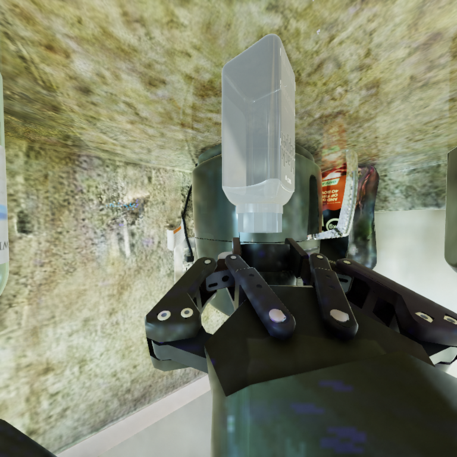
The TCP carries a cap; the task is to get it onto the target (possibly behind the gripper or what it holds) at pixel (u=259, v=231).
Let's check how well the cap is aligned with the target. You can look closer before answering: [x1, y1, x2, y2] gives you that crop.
[200, 180, 310, 290]
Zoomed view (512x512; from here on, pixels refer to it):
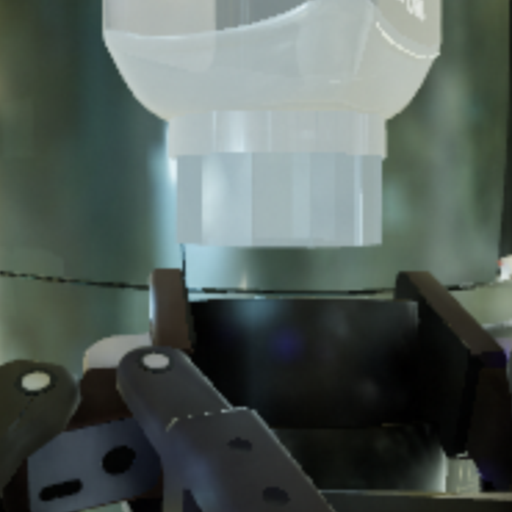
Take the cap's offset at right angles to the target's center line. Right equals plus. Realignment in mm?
-4.1 mm
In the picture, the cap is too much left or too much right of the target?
Too much right
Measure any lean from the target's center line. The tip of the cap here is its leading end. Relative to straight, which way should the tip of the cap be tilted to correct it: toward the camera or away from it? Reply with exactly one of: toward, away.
toward
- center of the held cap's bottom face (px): [295, 301]
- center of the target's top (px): [275, 242]
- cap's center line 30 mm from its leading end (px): [300, 453]
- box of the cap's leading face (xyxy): [181, 294, 416, 307]
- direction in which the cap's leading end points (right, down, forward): [0.00, -0.99, 0.15]
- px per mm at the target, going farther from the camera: 0.2
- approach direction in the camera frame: [0.00, -1.00, -0.03]
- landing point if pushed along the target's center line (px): [295, 242]
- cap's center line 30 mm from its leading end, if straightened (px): [294, 448]
